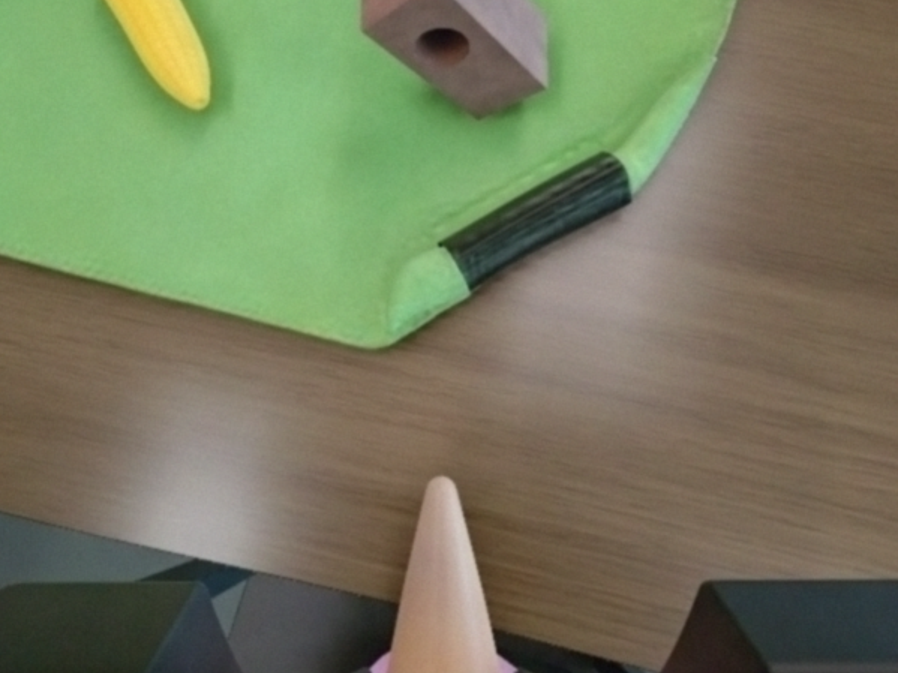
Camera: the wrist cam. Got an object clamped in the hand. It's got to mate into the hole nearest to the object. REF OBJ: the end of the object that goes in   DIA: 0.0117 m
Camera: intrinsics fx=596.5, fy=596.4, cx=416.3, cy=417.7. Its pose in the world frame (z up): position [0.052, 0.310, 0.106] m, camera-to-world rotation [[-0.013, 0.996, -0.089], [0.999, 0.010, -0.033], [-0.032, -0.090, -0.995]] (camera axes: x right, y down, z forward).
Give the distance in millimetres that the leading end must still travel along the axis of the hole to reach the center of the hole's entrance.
95 mm

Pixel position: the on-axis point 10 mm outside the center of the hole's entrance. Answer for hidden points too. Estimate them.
(441,91)

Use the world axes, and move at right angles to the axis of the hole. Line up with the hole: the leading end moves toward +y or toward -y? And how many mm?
-y, 1 mm

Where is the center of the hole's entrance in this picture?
(441,48)

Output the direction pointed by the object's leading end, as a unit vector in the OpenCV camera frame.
[-0.02, -0.95, -0.31]

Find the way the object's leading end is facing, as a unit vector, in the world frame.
[-0.92, -0.02, 0.39]

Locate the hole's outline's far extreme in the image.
(441,67)

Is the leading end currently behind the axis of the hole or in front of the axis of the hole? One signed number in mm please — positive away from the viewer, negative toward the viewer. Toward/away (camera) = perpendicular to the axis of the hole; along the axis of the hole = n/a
-1

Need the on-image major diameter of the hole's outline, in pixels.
56 px

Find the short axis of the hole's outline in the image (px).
39 px

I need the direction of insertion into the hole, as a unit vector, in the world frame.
[-1.00, 0.00, 0.00]

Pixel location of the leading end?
(441,477)

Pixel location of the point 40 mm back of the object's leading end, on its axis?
(442,639)

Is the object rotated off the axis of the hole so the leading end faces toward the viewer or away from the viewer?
Toward

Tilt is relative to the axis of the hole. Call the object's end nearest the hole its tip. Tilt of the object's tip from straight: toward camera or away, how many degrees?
Toward, 23°
